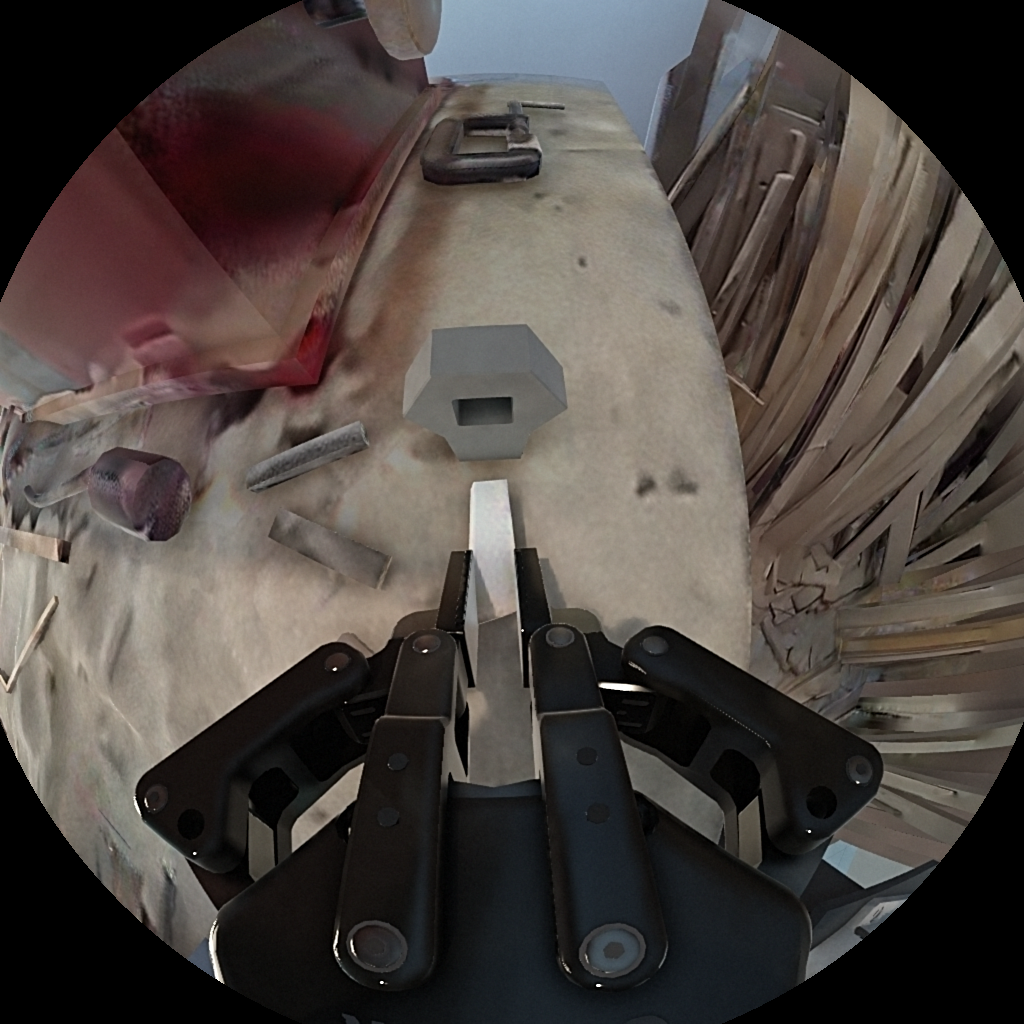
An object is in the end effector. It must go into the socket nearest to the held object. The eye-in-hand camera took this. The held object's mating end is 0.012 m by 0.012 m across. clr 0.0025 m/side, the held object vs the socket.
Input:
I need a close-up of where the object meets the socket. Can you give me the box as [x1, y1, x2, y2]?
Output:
[240, 310, 570, 640]
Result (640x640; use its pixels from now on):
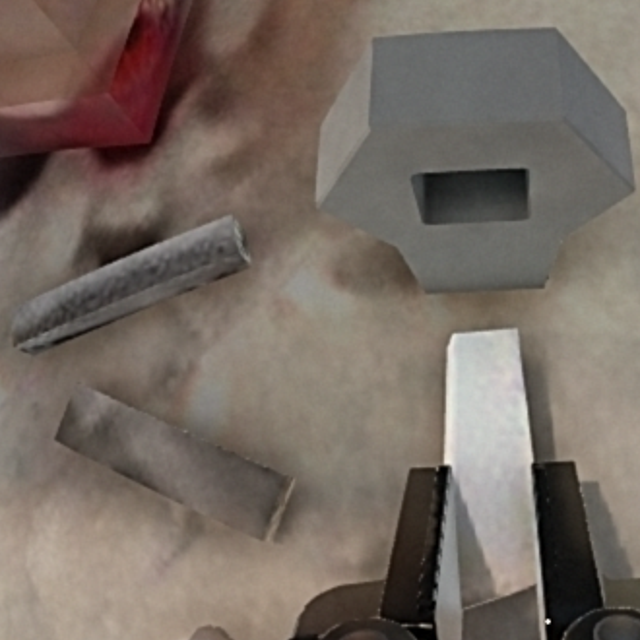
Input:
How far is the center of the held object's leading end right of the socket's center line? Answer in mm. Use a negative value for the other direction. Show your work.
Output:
Leading end at (481, 336), socket at (474, 198)
Gap along the axis ≈ 14.6 mm
Pushed straight in, it lands at (478, 256)
Its miss has a component of 2.9 px right
Scale that way ≈ 6.24 px/mm
Offset = 2.9 / 6.24 = 0.5 mm
Answer: 0.5
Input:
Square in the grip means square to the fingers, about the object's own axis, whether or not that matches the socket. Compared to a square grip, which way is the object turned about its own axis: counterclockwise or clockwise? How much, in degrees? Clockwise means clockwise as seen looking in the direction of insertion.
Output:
11 deg clockwise
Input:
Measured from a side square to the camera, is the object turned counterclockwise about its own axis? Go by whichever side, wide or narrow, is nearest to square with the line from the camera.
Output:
no
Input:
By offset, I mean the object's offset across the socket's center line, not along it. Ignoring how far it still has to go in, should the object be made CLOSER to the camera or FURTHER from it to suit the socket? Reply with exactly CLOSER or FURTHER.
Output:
CLOSER
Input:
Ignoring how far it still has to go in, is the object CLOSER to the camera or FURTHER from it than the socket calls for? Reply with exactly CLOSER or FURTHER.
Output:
FURTHER
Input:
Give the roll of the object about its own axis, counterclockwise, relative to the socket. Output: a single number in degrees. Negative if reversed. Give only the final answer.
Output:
-10
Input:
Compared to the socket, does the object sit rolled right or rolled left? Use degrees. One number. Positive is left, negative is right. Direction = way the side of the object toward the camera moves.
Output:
-10
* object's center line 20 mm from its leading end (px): (487, 454)
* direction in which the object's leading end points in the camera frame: [-0.06, -0.98, 0.17]
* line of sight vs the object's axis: 76 deg
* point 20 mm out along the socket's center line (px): (478, 328)
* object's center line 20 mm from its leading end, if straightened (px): (486, 453)
